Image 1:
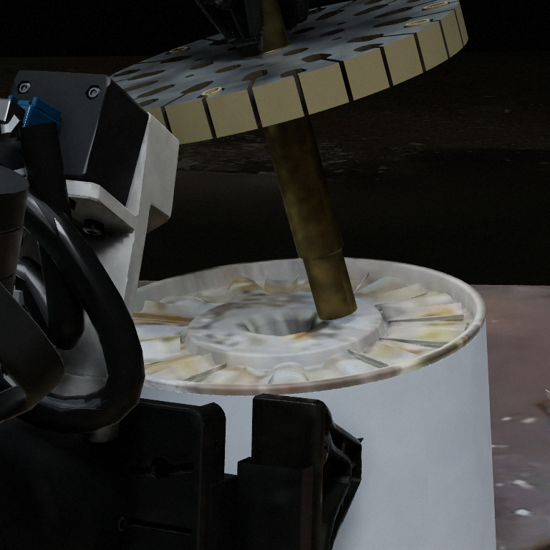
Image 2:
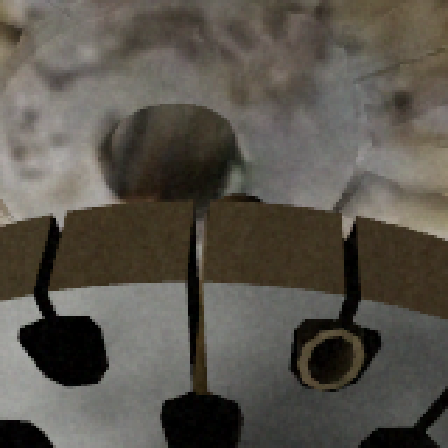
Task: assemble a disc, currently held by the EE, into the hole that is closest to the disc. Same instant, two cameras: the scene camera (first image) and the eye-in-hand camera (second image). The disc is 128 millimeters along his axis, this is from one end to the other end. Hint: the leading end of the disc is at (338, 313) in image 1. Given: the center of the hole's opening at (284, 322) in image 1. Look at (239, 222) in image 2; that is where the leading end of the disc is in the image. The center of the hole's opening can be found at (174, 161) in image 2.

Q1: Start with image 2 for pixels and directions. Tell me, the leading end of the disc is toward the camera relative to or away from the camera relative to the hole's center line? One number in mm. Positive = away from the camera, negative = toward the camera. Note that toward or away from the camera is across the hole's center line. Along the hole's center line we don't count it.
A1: 14.3
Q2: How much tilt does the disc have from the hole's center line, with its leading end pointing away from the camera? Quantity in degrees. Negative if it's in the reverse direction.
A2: 9
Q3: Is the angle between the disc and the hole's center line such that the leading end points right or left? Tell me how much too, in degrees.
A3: right, 6°
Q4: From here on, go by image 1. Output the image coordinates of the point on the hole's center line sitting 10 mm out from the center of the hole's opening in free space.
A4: (281, 293)
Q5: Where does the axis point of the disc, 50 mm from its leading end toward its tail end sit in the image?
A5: (298, 168)
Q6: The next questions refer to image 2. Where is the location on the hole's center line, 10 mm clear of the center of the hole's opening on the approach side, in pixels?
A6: (176, 202)
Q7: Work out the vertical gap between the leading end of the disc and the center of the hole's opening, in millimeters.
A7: 2.2 mm
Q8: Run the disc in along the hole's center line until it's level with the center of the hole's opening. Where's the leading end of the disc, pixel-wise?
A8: (238, 213)
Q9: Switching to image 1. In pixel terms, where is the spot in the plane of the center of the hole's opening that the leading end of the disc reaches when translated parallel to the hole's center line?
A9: (338, 319)
